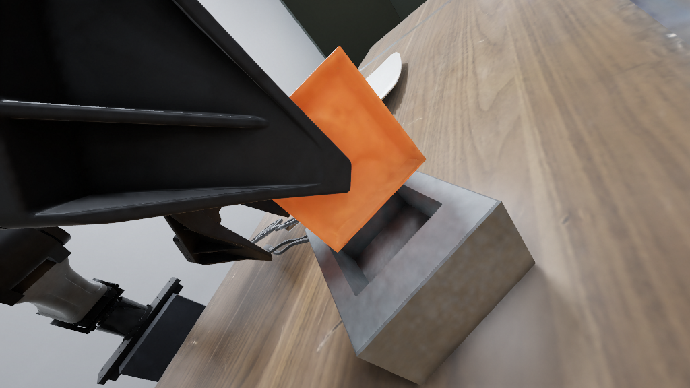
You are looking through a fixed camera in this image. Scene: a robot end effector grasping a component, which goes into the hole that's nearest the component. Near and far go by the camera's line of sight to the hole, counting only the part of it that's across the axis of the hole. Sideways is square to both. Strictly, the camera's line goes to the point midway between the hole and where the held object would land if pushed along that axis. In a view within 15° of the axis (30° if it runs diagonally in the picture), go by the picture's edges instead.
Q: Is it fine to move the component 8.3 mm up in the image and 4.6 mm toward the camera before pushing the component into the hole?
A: Not yet. That move goes the wrong way. Tilt the component's back end 6.1 degrees toward the camera, pivoting on its leading end. Move the component 8.3 mm down in the image and 4.6 mm toward the camera. Then push it straight in.

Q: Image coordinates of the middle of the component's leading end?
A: [360, 191]

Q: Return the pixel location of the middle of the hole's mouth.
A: [371, 223]

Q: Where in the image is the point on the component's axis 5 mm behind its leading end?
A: [354, 184]

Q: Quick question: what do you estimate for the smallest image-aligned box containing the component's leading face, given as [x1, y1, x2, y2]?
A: [316, 150, 427, 253]

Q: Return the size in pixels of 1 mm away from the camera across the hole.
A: 1.1

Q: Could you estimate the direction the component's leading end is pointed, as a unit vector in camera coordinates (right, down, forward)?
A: [0.67, 0.65, 0.37]

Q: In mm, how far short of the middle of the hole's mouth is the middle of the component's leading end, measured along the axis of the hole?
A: 15.9 mm

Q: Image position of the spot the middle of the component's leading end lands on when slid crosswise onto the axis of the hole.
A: [352, 206]

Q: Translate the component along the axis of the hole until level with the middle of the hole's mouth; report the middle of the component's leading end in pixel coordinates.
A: [378, 208]
